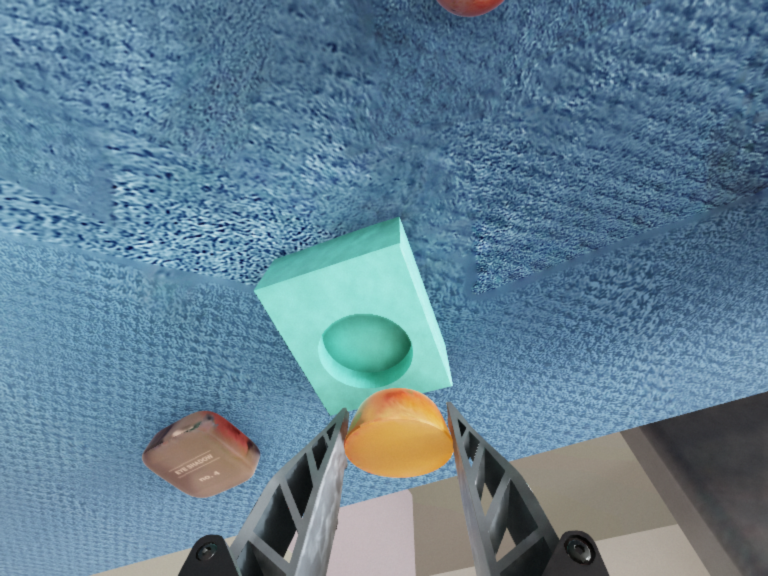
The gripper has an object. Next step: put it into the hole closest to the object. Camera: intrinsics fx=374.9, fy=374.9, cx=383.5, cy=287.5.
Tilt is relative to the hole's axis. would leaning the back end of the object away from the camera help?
no

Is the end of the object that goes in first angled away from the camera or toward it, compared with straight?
toward

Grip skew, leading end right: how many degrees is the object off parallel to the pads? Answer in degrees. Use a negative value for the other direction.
0

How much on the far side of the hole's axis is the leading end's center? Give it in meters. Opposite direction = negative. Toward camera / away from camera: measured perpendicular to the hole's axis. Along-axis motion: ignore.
0.0174

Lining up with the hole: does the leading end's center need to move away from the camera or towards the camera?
Towards

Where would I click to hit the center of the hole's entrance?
x=365, y=353

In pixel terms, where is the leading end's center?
x=398, y=411

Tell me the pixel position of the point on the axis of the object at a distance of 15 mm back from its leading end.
x=398, y=446

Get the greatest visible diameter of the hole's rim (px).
95 px

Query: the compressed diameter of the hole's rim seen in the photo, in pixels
74 px

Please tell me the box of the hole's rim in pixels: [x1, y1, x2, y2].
[318, 314, 412, 388]

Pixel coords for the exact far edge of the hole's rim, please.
x=365, y=388

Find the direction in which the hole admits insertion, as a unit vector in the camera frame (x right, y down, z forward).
[0.03, -0.49, 0.87]

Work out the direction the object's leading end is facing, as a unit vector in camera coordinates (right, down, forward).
[0.02, -0.60, 0.80]

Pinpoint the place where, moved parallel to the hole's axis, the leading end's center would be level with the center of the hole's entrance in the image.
x=397, y=386

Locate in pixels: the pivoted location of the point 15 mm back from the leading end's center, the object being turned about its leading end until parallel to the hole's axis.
x=398, y=443

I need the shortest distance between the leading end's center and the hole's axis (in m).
0.0224 m
